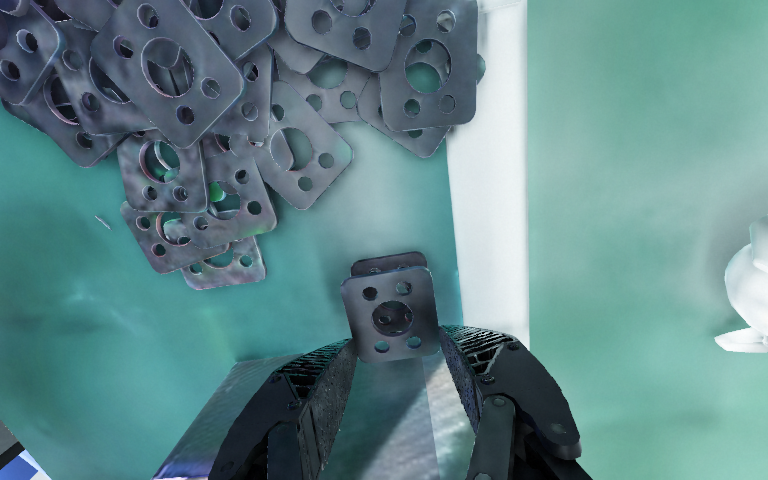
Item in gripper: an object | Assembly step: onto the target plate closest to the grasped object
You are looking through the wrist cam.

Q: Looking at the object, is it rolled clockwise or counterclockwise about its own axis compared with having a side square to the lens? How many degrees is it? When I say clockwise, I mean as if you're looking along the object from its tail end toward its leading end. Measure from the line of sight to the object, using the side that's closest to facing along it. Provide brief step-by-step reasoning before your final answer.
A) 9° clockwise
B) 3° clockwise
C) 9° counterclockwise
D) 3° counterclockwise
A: Across its leading end, its midline runs from [349, 322] to [436, 309]
Square to the camera, that would run from [348, 317] to [436, 315]
So it's rolled about 9° counterclockwise
So: C
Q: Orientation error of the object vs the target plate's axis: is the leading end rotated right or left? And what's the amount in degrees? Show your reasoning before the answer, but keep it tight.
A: Leading end at [392, 316]
10 mm back along its center line: [392, 326]
If it were straight, that would be at [392, 327]
The difference has a component of 0.1 px right
At about 1.81 px/mm, that's 0.1 / 1.81 = 0.1 mm
Its tail end leans asin(0.1 / 10) = 1° that way, so its leading end points left
So: 1° left
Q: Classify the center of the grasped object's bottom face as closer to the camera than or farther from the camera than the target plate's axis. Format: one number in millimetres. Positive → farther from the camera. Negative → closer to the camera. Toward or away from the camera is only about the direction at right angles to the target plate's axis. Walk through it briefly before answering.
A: Leading end at [392, 316], target plate at [393, 296]
Gap along the axis ≈ 27.9 mm
Pushed straight on, it lands at [392, 292]
Its miss has a component of 3.9 px closer to the camera
Scale that way ≈ 1.28 px/mm
Offset = 3.9 / 1.28 = 3.0 mm
So: -3.0
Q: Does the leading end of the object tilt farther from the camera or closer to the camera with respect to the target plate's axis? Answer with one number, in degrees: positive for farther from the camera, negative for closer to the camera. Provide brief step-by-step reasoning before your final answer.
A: Leading end at [392, 316]
10 mm back along its center line: [392, 326]
If it were straight, that would be at [392, 327]
The difference has a component of 0.1 px closer to the camera
At about 1.53 px/mm, that's 0.1 / 1.53 = 0.1 mm
Its tail end leans asin(0.1 / 10) = 1° that way, so its leading end points farther from the camera
So: +1
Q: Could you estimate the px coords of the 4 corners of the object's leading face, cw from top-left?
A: [338, 278], [429, 263], [442, 350], [359, 362]
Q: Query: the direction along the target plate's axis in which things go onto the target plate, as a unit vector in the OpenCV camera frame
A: [0.02, -0.32, 0.95]
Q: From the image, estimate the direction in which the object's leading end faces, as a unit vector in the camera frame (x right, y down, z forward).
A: [0.02, -0.31, 0.95]
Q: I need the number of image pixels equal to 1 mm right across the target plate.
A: 1.5
